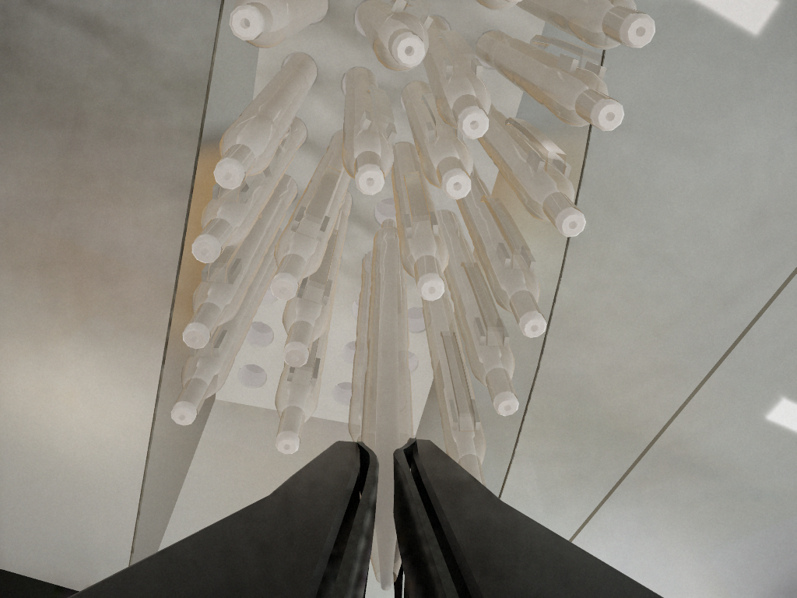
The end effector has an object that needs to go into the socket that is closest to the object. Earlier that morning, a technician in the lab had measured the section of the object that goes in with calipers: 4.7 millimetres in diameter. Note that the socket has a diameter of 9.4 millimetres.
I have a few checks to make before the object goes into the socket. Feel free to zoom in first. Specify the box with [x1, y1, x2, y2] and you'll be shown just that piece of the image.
[340, 190, 440, 290]
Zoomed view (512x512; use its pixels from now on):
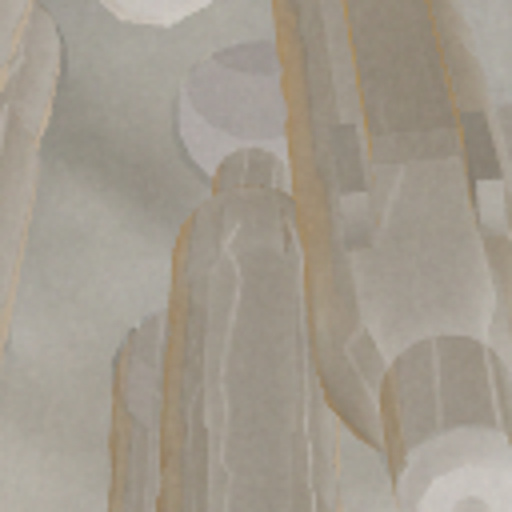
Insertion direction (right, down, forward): [0.00, -0.47, 0.88]
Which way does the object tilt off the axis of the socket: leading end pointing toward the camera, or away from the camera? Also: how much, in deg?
Away, 2 deg
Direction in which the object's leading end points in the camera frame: [-0.01, -0.45, 0.90]
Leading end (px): [252, 173]
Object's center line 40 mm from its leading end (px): [250, 444]
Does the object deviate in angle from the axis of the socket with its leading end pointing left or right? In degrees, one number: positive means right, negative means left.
0
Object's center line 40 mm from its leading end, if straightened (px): [245, 468]
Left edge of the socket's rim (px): [177, 118]
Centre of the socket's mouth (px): [256, 120]
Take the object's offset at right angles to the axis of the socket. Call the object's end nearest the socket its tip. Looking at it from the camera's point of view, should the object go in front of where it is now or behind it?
front
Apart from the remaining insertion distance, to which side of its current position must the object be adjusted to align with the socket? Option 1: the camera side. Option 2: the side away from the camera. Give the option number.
1
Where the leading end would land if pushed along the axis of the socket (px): [252, 172]
